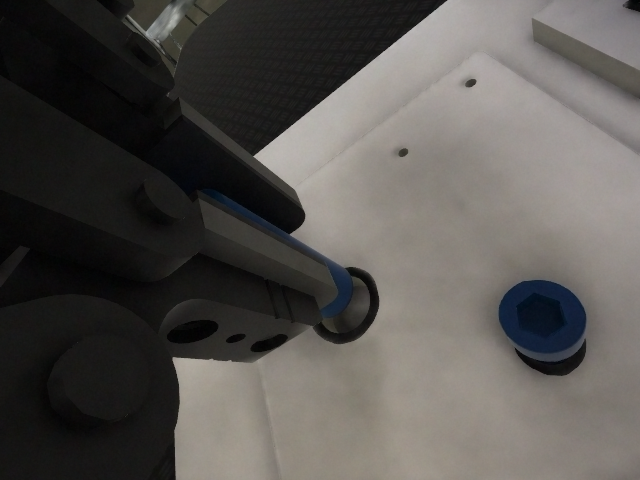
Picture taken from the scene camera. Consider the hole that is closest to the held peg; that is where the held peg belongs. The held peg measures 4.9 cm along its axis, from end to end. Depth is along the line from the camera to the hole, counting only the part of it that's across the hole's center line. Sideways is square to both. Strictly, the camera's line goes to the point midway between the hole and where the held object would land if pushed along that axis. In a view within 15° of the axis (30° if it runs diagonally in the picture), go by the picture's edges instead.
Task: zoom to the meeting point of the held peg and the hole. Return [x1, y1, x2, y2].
[280, 230, 400, 350]
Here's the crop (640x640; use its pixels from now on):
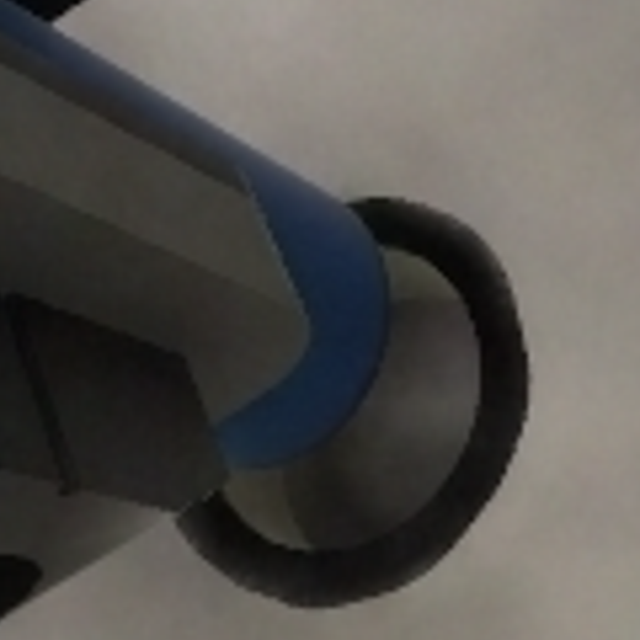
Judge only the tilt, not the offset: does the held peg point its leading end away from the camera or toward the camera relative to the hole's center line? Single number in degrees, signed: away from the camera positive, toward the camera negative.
4
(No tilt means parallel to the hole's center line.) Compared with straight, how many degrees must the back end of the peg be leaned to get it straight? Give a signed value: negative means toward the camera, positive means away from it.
+4°
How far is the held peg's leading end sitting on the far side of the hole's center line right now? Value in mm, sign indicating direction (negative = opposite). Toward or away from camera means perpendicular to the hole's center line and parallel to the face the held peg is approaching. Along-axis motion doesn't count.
3.1
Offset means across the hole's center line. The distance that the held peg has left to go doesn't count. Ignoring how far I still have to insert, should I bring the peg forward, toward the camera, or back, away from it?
I should bring it forward.
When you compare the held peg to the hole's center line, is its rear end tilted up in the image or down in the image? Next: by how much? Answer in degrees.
Down, 4°
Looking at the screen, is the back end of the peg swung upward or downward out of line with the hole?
downward
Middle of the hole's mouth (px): (335, 391)
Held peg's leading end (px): (263, 324)
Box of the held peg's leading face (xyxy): [141, 184, 394, 471]
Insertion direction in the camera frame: [0.53, 0.43, 0.73]
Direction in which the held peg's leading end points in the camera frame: [0.51, 0.34, 0.79]
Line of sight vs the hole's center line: 34°
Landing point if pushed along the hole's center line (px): (304, 350)
